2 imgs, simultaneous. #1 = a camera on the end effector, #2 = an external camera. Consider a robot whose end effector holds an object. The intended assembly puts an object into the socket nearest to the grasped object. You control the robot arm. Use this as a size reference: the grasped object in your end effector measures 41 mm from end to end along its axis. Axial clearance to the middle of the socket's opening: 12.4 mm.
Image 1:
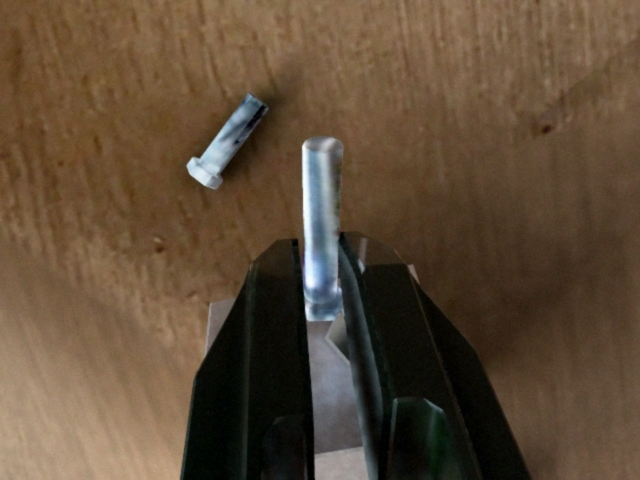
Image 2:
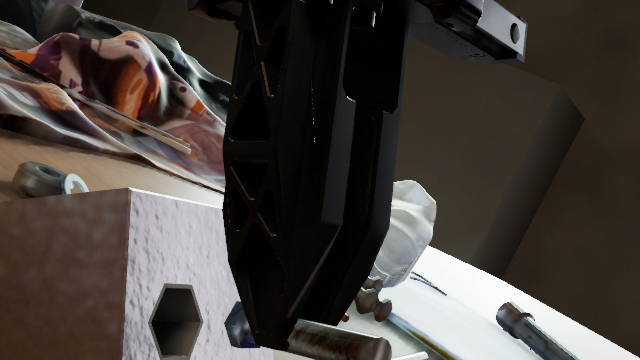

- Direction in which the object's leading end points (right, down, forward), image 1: [-0.02, 0.82, 0.57]
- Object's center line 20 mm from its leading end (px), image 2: [304, 338]
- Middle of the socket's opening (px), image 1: [362, 331]

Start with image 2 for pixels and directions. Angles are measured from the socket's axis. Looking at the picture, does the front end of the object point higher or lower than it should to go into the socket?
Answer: higher

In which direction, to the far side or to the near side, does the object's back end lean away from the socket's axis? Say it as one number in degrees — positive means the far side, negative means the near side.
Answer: -12

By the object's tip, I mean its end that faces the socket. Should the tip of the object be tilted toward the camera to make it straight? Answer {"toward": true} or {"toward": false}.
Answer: {"toward": true}
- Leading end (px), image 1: [319, 306]

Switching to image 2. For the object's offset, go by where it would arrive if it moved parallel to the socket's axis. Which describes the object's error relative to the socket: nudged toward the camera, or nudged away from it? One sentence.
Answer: It's nudged away from the camera.

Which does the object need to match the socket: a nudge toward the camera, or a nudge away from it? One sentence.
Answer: It needs a nudge toward the camera.
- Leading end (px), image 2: [242, 323]
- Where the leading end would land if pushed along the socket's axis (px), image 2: [200, 322]
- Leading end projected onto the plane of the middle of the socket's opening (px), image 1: [329, 336]
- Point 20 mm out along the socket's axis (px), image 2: [248, 323]
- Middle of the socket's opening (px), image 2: [177, 322]
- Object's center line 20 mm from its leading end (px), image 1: [321, 235]
